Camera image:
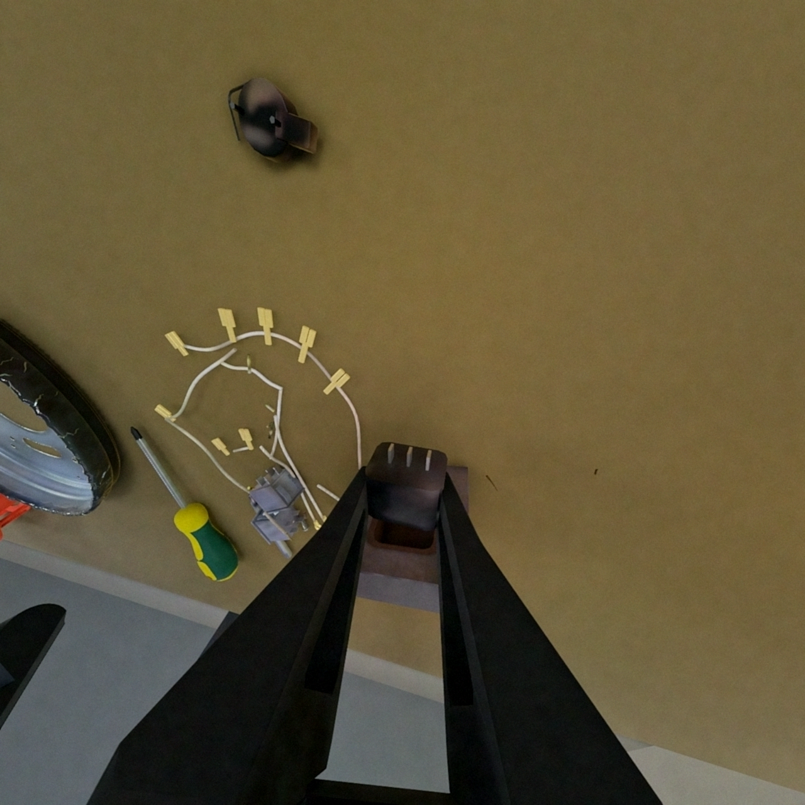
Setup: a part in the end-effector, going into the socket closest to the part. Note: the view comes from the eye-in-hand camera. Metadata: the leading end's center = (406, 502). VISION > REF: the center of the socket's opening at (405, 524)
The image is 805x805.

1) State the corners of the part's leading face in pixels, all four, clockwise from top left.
(381, 477), (443, 489), (437, 533), (364, 516)
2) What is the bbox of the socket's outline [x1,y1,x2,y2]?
[371, 502, 436, 550]
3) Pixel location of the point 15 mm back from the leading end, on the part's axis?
(407, 475)
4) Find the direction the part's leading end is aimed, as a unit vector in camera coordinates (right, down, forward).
[-0.02, 0.87, 0.50]
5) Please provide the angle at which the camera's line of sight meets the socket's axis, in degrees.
35
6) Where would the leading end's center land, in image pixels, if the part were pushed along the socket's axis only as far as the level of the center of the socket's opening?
(411, 552)
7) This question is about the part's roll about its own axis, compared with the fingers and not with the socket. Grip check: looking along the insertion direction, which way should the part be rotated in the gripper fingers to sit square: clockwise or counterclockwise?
Counterclockwise
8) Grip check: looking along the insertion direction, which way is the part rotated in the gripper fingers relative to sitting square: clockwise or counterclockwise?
Clockwise
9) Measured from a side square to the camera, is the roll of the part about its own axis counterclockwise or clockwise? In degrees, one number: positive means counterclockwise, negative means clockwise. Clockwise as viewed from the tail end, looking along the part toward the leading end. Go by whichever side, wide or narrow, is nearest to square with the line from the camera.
-11
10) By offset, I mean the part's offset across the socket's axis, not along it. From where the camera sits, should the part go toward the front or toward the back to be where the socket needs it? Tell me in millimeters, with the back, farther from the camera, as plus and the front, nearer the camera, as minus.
+15.4 mm
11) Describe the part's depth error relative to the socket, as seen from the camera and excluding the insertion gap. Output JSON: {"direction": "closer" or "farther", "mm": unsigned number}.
{"direction": "closer", "mm": 15.4}
